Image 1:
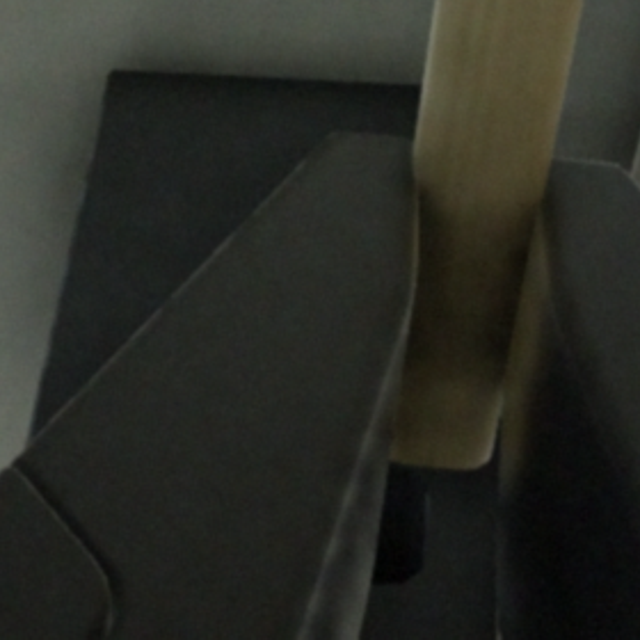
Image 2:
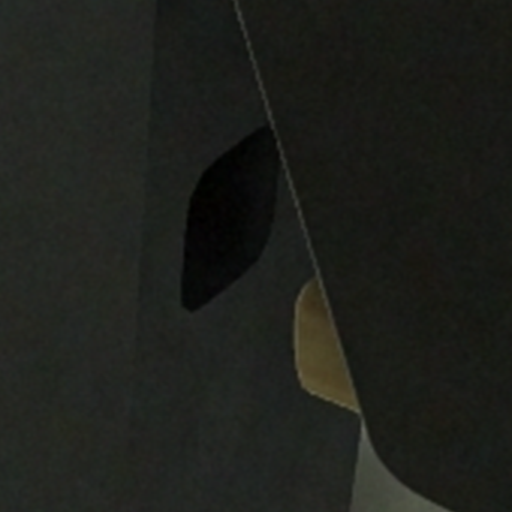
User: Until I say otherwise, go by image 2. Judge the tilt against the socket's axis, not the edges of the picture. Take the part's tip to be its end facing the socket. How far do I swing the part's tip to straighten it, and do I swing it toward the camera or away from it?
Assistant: 7°, toward the camera
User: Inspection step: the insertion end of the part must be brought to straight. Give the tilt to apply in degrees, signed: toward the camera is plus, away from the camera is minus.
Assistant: 7°
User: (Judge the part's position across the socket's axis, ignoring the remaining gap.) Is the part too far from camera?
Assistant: No
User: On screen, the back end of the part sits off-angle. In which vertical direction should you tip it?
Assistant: Down
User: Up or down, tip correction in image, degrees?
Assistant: Up 3°
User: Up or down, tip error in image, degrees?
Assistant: Down 3°
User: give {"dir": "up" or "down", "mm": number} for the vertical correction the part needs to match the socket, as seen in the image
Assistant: {"dir": "up", "mm": 2}
